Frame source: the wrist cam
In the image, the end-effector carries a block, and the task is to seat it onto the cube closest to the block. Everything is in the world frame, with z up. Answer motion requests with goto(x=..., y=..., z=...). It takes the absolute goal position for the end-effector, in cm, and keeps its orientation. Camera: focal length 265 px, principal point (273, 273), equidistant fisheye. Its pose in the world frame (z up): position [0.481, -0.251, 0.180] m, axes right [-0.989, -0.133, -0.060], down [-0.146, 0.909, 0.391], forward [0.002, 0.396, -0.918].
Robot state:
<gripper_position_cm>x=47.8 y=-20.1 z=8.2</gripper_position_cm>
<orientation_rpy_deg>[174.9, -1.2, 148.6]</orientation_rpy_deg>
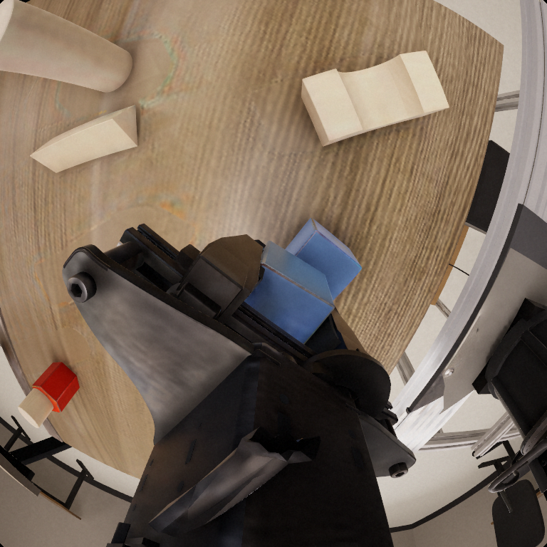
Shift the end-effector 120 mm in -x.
goto(x=35.8, y=-20.1, z=8.2)

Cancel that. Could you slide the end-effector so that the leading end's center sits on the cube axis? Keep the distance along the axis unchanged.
goto(x=46.0, y=-20.6, z=8.2)

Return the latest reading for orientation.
[174.9, -1.2, 148.6]
